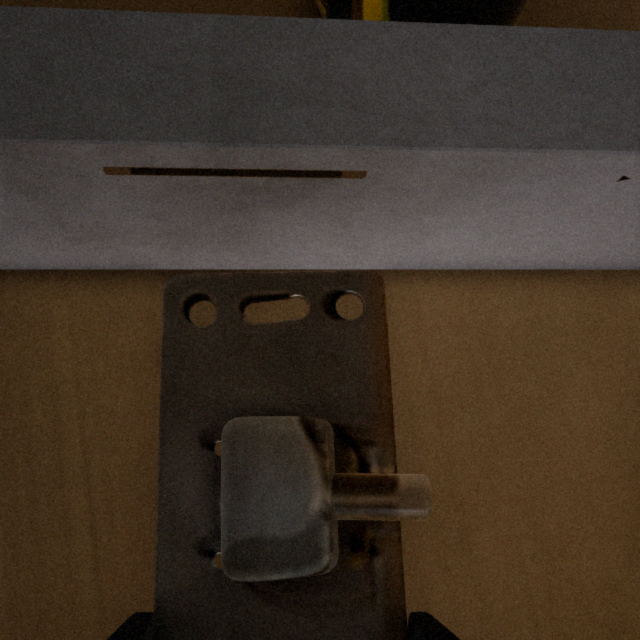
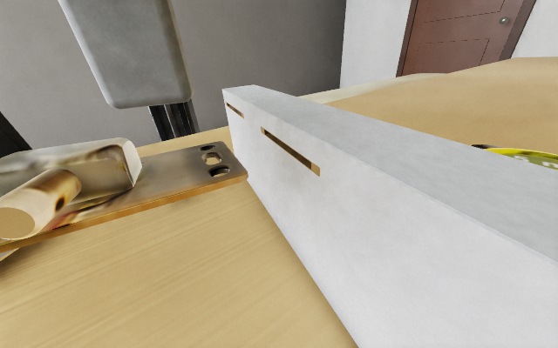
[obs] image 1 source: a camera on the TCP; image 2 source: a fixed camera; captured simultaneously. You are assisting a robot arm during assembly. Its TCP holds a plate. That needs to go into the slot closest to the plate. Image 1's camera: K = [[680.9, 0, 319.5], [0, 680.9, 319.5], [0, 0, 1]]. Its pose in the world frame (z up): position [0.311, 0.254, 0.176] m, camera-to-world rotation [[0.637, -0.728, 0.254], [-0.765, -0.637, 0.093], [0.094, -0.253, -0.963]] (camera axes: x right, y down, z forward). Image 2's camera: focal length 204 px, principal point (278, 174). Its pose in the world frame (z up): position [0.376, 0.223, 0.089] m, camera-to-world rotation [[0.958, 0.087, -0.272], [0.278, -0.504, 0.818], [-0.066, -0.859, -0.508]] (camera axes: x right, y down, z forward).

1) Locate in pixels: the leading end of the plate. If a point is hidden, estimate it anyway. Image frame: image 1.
(272, 270)

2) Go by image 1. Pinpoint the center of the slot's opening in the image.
(237, 172)

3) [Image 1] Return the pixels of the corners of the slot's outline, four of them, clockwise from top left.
(128, 167), (343, 171), (341, 177), (130, 174)

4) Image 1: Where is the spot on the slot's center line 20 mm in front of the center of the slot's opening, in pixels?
(238, 273)

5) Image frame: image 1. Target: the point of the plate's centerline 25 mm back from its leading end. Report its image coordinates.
(275, 411)

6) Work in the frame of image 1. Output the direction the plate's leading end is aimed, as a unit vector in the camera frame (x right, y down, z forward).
[-0.04, -0.97, 0.26]

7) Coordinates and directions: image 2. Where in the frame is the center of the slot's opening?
(283, 145)

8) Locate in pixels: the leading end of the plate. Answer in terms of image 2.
(234, 154)

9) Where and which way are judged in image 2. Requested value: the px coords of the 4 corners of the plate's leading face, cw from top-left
(222, 140), (252, 171), (253, 177), (223, 144)

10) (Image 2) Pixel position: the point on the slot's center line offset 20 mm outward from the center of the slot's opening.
(234, 157)

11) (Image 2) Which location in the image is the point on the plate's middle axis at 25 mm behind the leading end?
(149, 175)

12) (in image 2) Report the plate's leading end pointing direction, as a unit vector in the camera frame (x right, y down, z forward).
[0.90, -0.27, 0.35]

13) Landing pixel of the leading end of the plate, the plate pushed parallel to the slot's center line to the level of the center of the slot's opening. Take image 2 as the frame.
(290, 141)

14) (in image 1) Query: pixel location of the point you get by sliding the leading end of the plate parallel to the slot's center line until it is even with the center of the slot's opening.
(270, 163)

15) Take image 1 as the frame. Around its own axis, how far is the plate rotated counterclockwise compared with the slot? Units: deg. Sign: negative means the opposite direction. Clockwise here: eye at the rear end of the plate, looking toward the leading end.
6

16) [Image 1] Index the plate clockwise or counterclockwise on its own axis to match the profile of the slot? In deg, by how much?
6° clockwise

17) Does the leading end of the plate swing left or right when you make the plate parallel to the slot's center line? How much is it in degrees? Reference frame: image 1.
0°

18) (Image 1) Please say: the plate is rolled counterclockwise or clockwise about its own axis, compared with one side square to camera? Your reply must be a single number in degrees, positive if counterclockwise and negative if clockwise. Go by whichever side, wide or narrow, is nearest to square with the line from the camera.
4

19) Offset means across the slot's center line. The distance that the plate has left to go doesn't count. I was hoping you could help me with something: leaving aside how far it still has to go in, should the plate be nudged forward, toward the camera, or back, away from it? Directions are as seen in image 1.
back

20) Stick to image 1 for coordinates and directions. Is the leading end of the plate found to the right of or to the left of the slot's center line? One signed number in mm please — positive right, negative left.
6

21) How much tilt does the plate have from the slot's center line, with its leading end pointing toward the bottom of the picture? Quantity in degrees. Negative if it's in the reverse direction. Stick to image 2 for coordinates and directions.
0

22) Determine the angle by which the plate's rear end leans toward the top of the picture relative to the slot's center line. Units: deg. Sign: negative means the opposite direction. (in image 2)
0
